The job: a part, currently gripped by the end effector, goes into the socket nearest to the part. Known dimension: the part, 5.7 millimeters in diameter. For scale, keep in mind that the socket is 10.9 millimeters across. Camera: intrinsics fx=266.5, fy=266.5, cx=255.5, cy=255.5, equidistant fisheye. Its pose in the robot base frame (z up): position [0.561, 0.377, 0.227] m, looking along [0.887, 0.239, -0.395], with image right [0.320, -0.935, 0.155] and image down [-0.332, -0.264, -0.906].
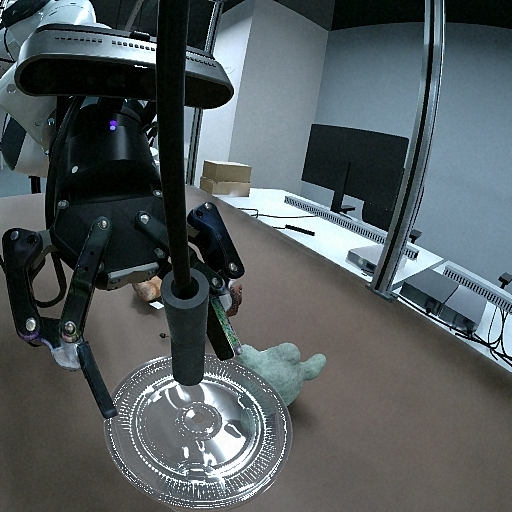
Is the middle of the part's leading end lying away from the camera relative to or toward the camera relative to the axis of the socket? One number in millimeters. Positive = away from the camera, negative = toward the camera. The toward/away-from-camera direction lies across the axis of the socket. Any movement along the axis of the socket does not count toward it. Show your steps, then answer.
Leading end at (182,280), socket at (184,287)
Gap along the axis ≈ 9.3 mm
Pushed straight in, it lands at (183,294)
Its miss has a component of 7.4 px toward the camera
Scale that way ≈ 2.31 px/mm
Offset = 7.4 / 2.31 = 3.2 mm
Answer: -3.2
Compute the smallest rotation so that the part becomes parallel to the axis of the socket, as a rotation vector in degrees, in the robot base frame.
[4, -2, 1]
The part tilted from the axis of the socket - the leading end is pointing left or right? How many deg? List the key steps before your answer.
Leading end at (182,280)
50 mm back along its center line: (170,136)
If it were straight, that would be at (180,143)
The difference has a component of 10.2 px left
At about 4.71 px/mm, that's 10.2 / 4.71 = 2.2 mm
Its back end leans asin(2.2 / 50) = 3° that way, so its leading end points right
Answer: right, 3°
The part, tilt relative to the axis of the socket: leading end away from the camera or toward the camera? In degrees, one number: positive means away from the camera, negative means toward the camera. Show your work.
If it were straight, the part would be seen about 33° from end-on
It's seen about 38° from end-on
Its back end leans 38 - 33 = 5° away from the camera, so its leading end points toward the camera
Answer: -5
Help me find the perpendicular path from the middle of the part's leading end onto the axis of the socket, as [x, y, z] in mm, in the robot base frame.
[2.6, 1.3, 1.5]
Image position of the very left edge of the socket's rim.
(170,287)
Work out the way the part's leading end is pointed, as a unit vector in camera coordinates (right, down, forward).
[-0.13, 0.68, 0.72]
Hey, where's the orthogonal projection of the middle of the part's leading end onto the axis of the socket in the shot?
(183,272)
